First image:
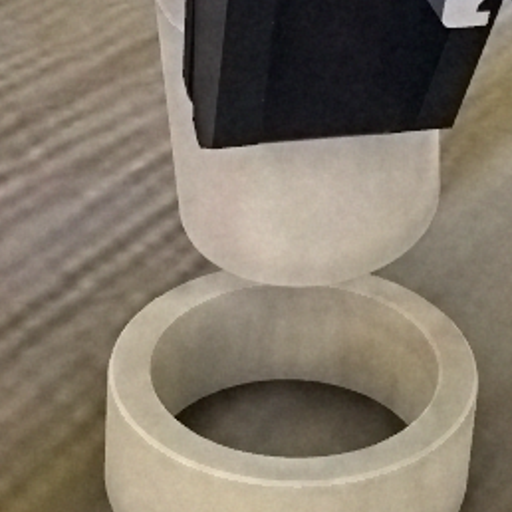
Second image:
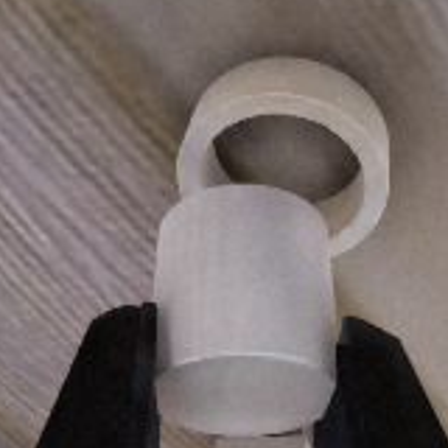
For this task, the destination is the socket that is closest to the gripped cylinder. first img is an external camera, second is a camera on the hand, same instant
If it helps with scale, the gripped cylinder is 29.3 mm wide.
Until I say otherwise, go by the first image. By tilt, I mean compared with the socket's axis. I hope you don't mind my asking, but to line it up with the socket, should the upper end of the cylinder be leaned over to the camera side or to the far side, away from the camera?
Far side
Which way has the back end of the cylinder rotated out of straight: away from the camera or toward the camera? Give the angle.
Toward the camera, 12°
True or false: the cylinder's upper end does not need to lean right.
false
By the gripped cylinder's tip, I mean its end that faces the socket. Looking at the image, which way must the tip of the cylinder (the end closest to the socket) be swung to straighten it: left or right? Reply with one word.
left
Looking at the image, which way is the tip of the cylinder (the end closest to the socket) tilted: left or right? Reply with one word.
right
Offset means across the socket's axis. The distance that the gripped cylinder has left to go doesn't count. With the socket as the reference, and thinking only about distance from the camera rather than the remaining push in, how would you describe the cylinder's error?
Further from the camera than the target
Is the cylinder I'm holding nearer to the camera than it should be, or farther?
It's farther than it should be.
